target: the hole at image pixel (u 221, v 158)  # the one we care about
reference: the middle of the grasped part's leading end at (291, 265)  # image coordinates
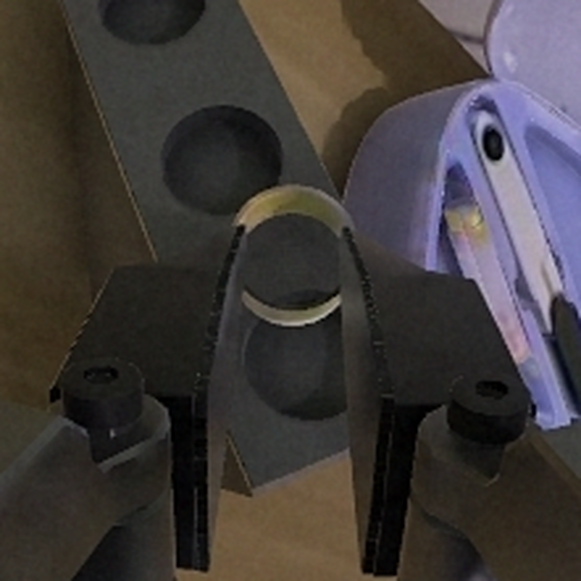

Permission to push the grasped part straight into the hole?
No. Tilt the grasped part's back end 4° to the far side, pivoting on its leading end. Move the grasped part 12.0 mm left and 28.0 mm to the far side. Then push it straight in.
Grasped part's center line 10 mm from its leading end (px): (293, 248)
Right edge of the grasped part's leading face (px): (352, 264)
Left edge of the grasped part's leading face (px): (230, 267)
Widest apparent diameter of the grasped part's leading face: 121 px
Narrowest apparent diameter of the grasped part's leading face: 116 px
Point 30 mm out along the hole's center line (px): (214, 73)
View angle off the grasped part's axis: 15°
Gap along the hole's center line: 16.5 mm
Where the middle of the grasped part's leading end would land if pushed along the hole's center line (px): (288, 296)
